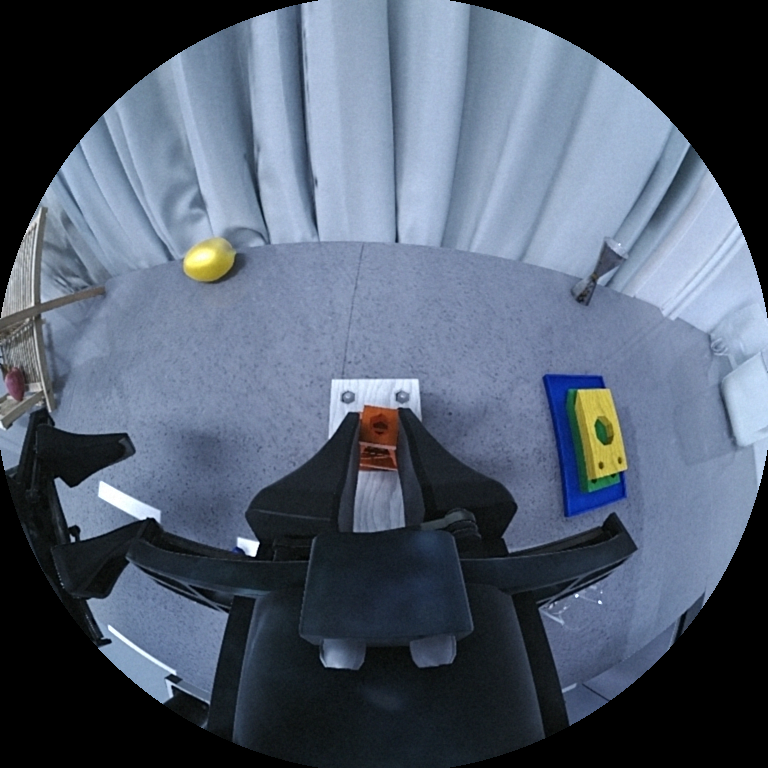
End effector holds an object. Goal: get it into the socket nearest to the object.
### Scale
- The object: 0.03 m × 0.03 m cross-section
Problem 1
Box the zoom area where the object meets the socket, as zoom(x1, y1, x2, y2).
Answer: zoom(330, 400, 440, 510)
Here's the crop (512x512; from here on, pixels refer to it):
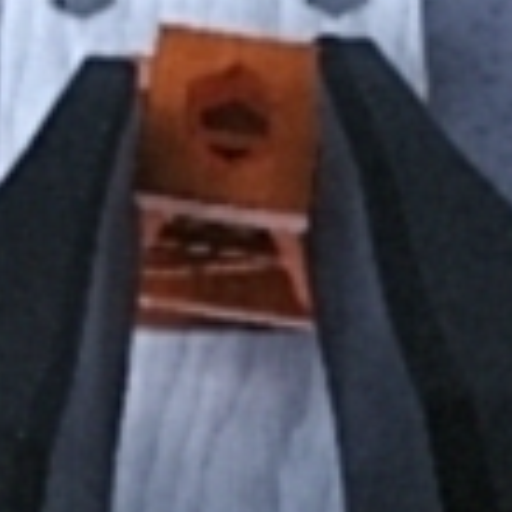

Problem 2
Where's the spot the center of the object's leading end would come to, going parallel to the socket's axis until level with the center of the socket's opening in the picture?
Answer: (228, 200)

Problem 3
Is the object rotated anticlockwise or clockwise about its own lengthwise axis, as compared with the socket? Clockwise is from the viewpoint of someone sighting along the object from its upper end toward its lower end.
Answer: Clockwise

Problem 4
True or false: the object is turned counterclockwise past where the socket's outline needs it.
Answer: False

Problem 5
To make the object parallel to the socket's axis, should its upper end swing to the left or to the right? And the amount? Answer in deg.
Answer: 0°

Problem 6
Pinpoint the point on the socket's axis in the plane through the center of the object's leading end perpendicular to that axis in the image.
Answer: (212, 201)

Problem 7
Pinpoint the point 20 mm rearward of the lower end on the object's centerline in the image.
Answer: (230, 164)

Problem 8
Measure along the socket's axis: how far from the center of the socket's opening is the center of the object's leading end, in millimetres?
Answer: Can't tell exactly when looking along the axis: probably 0 to 6 mm. A look from the side would help.

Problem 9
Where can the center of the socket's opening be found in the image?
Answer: (212, 203)

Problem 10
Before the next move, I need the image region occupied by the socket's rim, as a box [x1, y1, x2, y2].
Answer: [84, 82, 343, 328]

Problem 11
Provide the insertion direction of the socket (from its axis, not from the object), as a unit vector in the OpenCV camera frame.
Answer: [-0.03, 0.42, 0.91]

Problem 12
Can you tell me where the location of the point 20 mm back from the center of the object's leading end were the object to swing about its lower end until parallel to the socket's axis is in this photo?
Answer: (230, 160)

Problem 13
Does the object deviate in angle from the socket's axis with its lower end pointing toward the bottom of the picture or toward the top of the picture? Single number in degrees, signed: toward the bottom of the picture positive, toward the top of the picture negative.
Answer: -1

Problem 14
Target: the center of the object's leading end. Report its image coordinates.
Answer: (228, 198)

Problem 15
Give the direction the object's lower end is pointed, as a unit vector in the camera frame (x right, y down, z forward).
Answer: [-0.03, 0.40, 0.92]

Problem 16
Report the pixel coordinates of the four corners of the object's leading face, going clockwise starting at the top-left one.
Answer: (131, 68), (360, 101), (331, 332), (90, 296)

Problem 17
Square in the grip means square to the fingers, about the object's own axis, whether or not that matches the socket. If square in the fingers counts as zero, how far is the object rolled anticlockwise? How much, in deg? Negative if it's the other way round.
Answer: -9
